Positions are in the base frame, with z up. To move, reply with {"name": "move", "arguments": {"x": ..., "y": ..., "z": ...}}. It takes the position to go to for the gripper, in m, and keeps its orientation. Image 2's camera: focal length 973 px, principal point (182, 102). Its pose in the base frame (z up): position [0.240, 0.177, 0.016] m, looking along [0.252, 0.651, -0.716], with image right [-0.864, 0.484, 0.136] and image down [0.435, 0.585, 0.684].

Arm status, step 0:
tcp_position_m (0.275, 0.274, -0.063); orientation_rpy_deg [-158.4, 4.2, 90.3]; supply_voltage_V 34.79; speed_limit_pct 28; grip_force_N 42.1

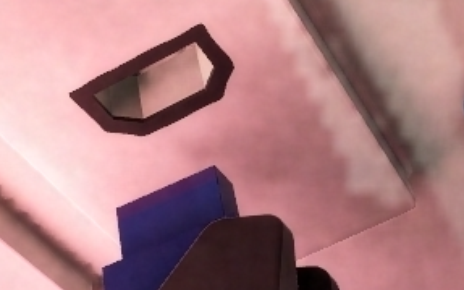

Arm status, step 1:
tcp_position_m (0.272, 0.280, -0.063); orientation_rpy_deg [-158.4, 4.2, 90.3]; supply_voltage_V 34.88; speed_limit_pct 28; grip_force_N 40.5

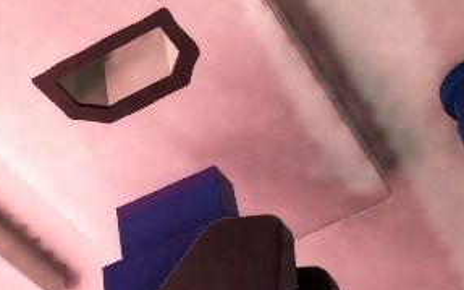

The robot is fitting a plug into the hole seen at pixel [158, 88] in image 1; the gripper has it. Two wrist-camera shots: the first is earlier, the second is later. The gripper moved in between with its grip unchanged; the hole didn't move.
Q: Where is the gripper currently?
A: (0.272, 0.280, -0.063)

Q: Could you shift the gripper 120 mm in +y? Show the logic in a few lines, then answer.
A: Now at (0.272, 0.280, -0.063)
Move by (0.000, 0.120, 0.000)
x: 0.272 + 0.000 = 0.272
y: 0.280 + 0.120 = 0.400
z: -0.063 + 0.000 = -0.063
So: {"name": "move", "arguments": {"x": 0.272, "y": 0.400, "z": -0.063}}

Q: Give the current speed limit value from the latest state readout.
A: 28%
